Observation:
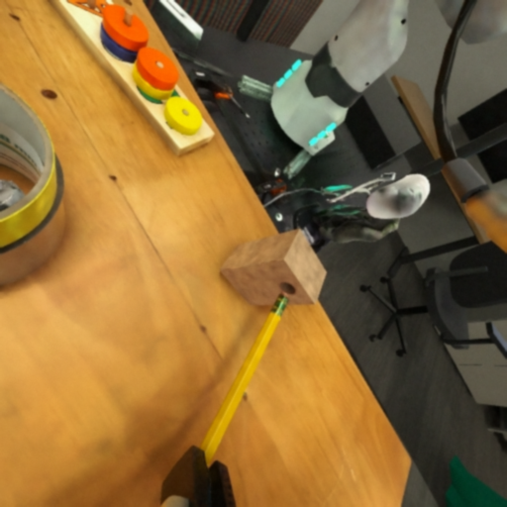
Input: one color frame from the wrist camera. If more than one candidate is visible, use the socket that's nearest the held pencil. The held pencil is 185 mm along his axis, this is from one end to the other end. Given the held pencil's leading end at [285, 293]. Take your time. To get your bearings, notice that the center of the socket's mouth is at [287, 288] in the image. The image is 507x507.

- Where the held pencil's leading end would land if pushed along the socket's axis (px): [290, 282]
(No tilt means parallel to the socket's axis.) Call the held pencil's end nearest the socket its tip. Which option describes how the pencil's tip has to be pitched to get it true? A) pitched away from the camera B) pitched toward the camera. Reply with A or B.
A
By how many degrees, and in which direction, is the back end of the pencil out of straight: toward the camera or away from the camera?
4°, away from the camera
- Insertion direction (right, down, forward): [0.43, -0.67, 0.61]
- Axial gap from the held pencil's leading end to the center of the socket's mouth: 0.011 m
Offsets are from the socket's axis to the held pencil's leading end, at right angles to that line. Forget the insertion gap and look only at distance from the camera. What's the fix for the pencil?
Move it away from the camera.
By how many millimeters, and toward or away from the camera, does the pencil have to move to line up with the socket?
9 mm away from the camera.
